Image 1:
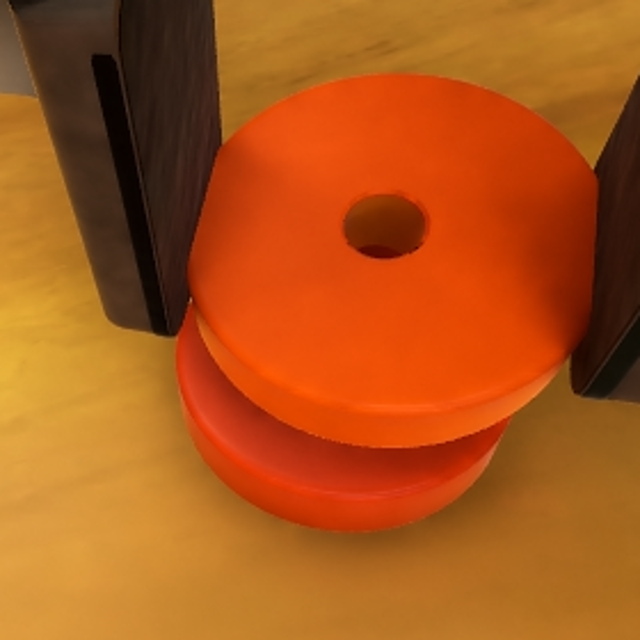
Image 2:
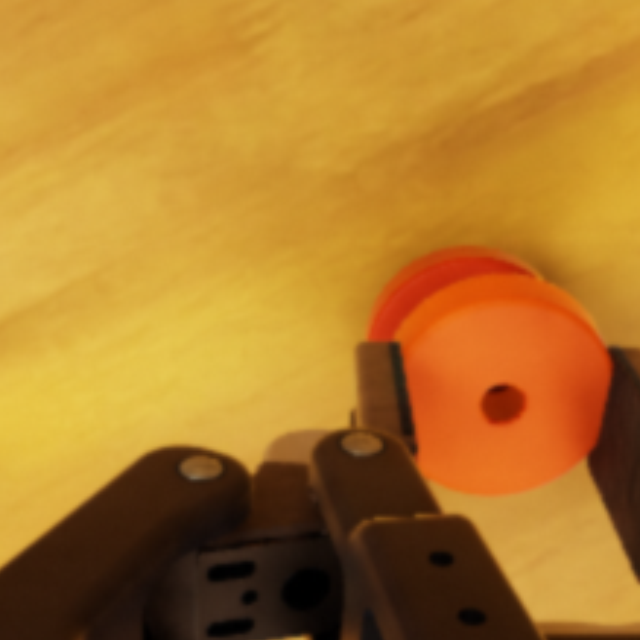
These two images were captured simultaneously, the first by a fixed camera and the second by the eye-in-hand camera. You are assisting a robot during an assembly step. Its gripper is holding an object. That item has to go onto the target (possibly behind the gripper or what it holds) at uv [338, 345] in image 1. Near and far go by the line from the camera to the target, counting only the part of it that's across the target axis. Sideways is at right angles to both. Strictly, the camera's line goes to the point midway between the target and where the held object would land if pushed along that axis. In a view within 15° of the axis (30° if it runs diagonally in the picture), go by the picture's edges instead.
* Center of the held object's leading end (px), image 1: x=374, y=277
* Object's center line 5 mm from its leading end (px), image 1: x=379, y=250
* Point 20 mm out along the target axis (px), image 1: x=355, y=222
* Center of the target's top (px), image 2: x=471, y=360
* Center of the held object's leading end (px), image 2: x=494, y=373
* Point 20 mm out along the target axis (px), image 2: x=487, y=405
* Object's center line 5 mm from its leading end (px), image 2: x=498, y=388
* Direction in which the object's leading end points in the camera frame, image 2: [0.05, -0.42, 0.91]
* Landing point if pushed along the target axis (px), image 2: x=486, y=351
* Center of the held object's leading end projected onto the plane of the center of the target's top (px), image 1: x=363, y=336
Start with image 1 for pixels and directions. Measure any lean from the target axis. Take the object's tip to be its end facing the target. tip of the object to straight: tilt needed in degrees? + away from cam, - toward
-9°
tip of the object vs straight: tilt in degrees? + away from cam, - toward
+9°
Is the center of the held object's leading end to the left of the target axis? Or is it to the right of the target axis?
Right
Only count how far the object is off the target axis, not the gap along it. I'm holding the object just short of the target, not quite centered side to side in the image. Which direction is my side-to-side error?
Rightward.
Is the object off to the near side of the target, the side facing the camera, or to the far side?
far
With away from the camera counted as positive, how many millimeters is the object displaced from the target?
1.8 mm
